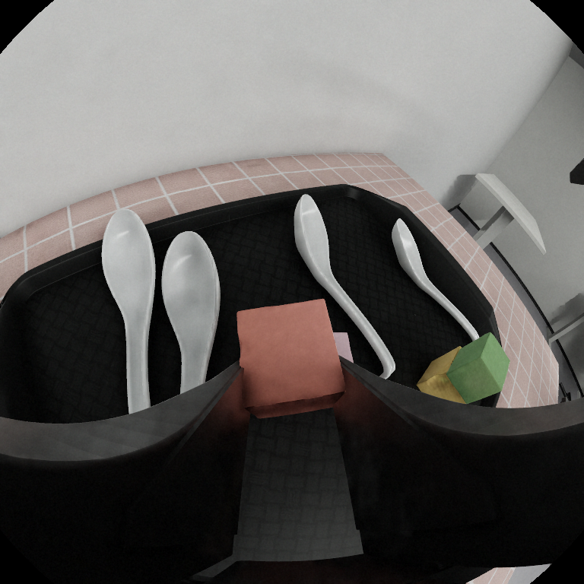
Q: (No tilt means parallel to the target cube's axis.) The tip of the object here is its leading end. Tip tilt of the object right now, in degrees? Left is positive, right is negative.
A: -20°

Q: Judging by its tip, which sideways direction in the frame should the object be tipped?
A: Left

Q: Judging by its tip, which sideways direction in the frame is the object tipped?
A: Right

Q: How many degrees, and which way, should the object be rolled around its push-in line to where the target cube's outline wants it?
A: 2° clockwise.

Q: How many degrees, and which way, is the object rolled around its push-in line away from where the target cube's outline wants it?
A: 2° counterclockwise.

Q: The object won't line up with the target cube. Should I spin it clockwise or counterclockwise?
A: Spin it 2° clockwise.

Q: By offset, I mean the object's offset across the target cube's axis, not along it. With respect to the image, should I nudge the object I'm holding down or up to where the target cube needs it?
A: up

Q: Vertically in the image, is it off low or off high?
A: Low

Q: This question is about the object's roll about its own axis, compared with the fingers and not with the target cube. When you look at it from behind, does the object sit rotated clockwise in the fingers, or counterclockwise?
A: counterclockwise

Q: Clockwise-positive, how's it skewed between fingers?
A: -7°

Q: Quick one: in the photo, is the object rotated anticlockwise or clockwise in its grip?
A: It's rotated anticlockwise in its grip.

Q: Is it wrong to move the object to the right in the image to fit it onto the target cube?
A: No
